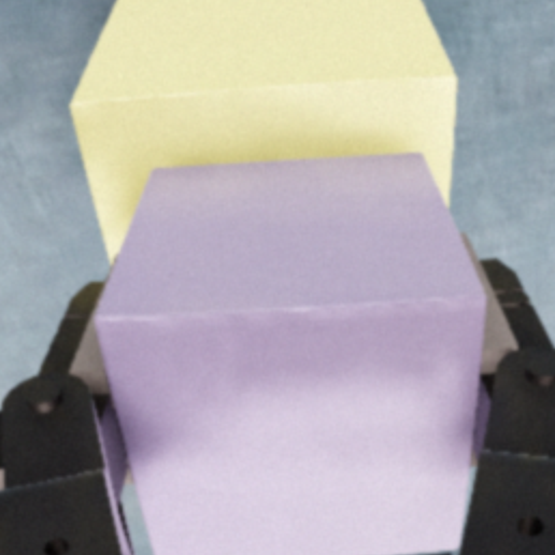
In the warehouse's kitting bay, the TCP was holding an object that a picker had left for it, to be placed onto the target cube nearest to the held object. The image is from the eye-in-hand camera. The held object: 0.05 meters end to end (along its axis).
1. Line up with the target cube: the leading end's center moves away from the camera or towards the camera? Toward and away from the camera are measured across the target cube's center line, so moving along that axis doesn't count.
towards

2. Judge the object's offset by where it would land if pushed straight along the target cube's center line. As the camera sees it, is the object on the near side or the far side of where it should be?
the far side

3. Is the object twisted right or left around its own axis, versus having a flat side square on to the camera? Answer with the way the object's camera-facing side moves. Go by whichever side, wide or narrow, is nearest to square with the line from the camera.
left

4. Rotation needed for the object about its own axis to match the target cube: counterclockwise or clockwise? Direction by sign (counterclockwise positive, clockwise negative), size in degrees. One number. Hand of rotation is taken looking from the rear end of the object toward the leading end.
0

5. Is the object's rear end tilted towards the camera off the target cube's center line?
yes

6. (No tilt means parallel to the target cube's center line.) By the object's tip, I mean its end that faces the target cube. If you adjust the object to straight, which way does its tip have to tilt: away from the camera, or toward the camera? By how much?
Toward the camera, 12 degrees

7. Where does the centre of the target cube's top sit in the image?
(275, 242)

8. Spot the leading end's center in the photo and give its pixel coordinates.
(294, 277)

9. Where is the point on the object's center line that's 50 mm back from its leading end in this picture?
(299, 455)

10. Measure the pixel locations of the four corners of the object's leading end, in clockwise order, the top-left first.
(151, 167), (423, 150), (417, 369), (185, 382)

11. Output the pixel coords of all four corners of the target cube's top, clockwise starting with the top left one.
(66, 103), (459, 76), (437, 347), (137, 365)

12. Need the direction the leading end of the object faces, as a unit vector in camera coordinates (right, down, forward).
[-0.01, -0.42, 0.91]

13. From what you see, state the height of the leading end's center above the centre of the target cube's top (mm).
7.3 mm

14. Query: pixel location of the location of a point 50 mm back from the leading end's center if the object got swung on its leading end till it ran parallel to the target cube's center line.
(304, 498)

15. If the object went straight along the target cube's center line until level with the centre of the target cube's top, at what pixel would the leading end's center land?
(293, 253)

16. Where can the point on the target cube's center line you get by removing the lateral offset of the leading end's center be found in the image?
(275, 266)
